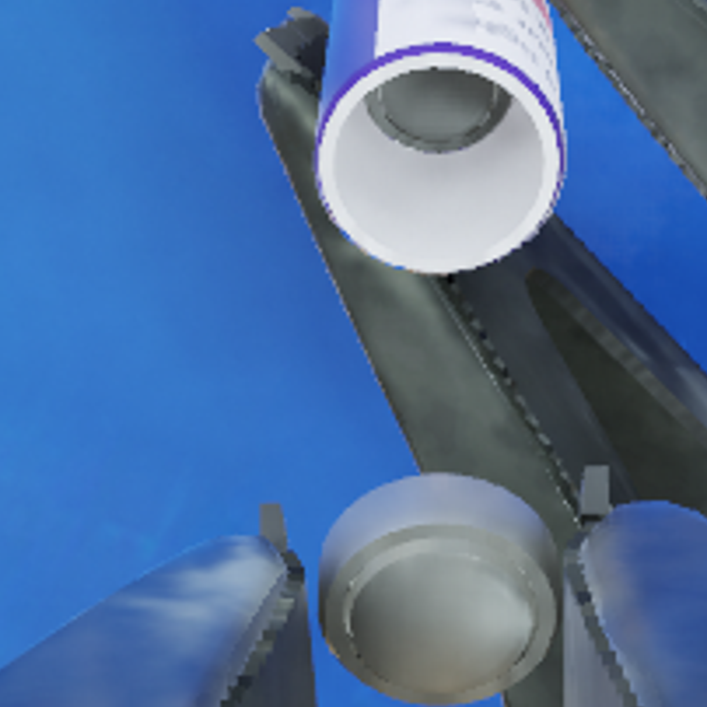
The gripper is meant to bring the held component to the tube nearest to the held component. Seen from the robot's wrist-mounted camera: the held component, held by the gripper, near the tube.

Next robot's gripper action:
It's lined up and straight, so slide it straight in.
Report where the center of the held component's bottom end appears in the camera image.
(438, 566)
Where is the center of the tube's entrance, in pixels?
(438, 165)
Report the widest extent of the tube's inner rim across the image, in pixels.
211
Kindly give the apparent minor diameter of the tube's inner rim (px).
194
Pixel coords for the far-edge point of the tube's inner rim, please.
(440, 260)
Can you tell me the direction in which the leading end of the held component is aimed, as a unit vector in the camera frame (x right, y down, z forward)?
[0.03, -0.54, 0.84]
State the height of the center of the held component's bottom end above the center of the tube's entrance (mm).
35.2
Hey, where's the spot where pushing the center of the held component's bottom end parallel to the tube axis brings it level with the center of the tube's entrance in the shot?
(432, 170)
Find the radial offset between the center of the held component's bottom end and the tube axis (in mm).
0.4
